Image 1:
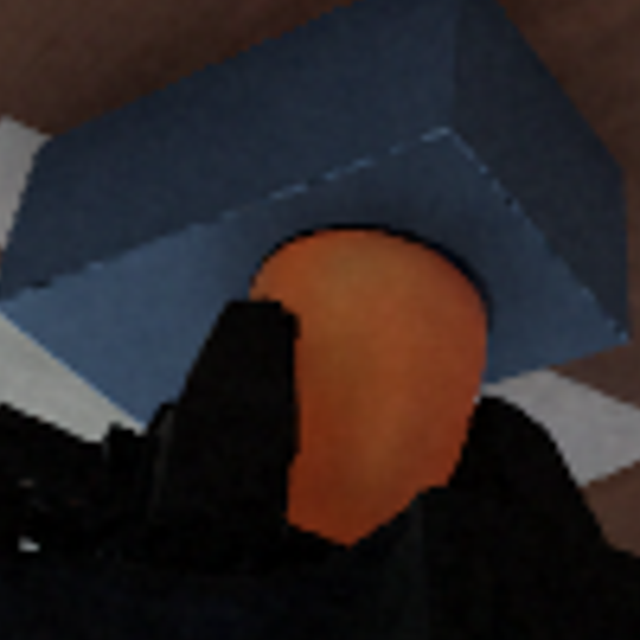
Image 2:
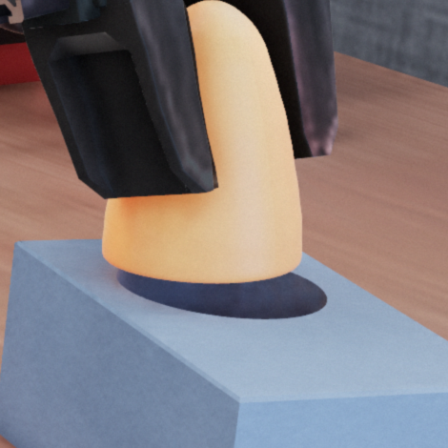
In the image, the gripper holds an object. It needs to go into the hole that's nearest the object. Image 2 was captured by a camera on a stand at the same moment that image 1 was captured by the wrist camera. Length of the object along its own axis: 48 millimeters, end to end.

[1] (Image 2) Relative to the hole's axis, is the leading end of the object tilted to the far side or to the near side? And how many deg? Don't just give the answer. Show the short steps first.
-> Leading end at x=201, y=258
30 mm back along its center line: x=207, y=97
If it were straight, that would be at x=221, y=98
The difference has a component of 0.1 px to the near side
At about 1.28 px/mm, that's 0.1 / 1.28 = 0.1 mm
Its back end leans asin(0.1 / 30) = 0° that way
=> 0°
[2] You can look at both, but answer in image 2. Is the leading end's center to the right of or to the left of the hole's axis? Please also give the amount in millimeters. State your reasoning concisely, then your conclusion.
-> Leading end at x=201, y=258, hole at x=222, y=286
Gap along the axis ≈ 4.7 mm
Pushed straight in, it lands at x=198, y=283
Its miss has a component of 23.5 px left
Scale that way ≈ 5.5 px/mm
Offset = 23.5 / 5.5 = 4.3 mm
=> Left, 4.3 mm
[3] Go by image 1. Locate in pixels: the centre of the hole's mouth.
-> x=371, y=304
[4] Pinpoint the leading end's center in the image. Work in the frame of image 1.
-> x=366, y=312
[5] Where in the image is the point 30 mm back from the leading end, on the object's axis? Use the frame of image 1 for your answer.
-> x=346, y=475
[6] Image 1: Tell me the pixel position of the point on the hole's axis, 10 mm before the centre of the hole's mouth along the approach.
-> x=366, y=357
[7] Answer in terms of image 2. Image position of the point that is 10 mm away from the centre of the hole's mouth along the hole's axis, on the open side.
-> x=228, y=233
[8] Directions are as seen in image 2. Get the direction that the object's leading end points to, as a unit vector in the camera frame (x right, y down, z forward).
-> [-0.04, 0.96, 0.29]
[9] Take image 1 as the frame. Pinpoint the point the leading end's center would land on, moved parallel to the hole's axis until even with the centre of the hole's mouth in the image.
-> x=369, y=287
